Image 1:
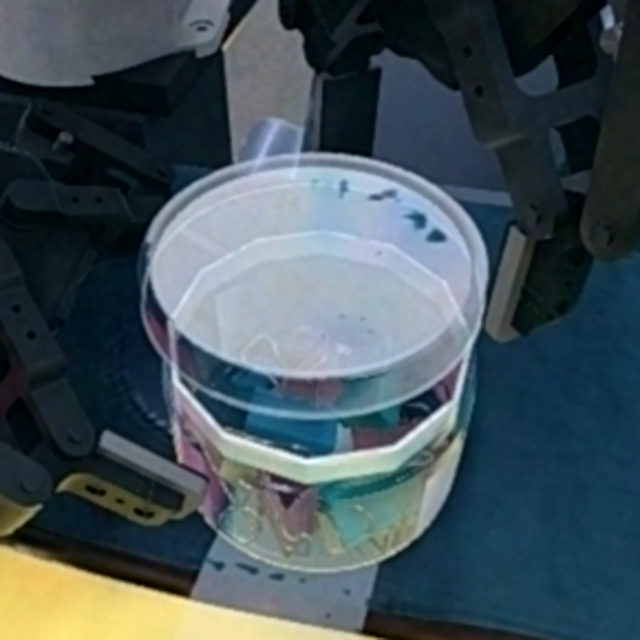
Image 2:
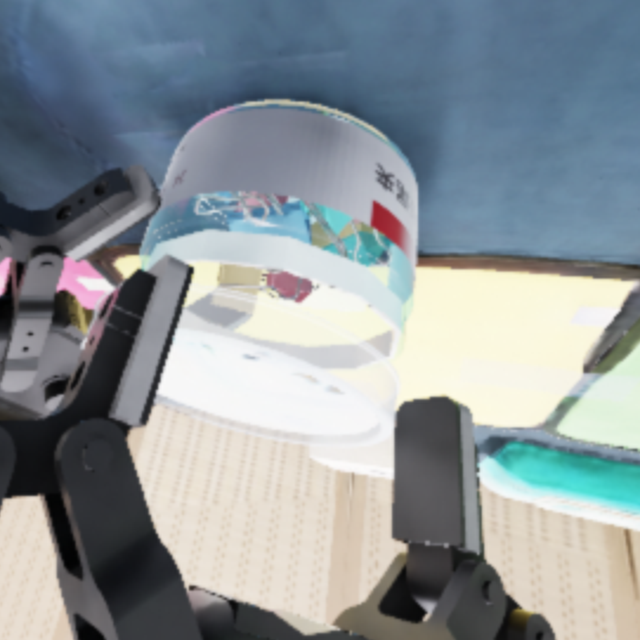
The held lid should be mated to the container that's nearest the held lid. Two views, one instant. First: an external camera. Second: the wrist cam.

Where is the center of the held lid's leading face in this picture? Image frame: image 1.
(309, 281)

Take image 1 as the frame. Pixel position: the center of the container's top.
(318, 329)

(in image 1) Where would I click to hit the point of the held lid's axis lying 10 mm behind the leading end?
(309, 256)

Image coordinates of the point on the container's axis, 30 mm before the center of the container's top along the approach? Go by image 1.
(319, 260)

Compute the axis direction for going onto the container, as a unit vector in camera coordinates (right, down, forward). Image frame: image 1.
[0.05, 0.71, 0.70]

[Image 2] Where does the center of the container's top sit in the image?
(263, 325)

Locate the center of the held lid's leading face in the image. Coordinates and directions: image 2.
(239, 357)

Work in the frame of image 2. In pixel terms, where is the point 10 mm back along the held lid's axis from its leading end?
(232, 386)

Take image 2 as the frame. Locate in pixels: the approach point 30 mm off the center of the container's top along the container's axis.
(246, 409)

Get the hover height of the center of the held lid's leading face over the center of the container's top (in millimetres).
15 mm

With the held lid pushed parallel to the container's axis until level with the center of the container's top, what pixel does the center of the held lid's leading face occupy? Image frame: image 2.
(247, 317)

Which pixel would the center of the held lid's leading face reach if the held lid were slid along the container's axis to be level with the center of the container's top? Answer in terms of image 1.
(308, 313)

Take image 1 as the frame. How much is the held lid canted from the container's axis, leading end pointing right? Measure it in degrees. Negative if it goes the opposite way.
0

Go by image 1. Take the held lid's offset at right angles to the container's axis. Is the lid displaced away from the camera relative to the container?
Yes

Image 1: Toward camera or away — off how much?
7 mm away from the camera.

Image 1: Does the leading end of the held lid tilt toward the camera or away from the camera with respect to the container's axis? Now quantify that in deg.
Toward, 2°

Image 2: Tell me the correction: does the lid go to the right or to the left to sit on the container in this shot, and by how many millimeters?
To the right, 6 millimeters
